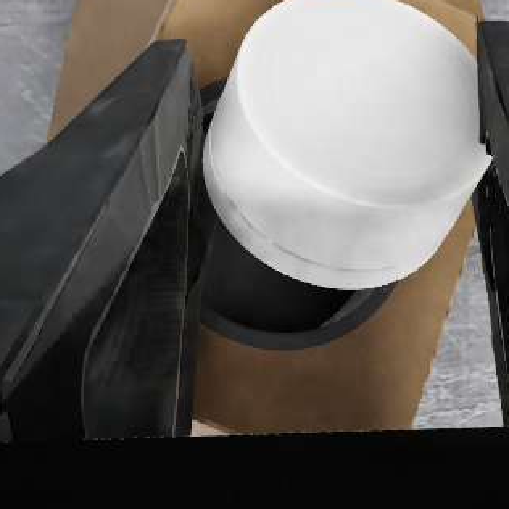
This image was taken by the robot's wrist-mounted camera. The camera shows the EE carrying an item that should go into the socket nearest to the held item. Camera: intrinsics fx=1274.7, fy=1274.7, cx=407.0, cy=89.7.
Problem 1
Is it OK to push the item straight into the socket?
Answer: No. Swing the item's rear end 2 deg to the right and 20 deg toward the bottom of the picture, pivoting on its leading end. Then slide it straight in.
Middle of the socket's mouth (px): (281, 205)
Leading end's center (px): (330, 176)
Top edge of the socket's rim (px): (285, 85)
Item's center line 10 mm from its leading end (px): (354, 127)
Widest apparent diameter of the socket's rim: 252 px
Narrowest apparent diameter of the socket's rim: 237 px
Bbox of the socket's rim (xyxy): [156, 85, 398, 332]
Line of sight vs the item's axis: 38 deg
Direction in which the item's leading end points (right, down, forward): [-0.32, 0.60, 0.73]
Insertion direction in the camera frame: [-0.38, 0.28, 0.88]
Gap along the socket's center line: 19.4 mm
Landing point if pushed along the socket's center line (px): (283, 208)
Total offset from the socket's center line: 0.4 mm
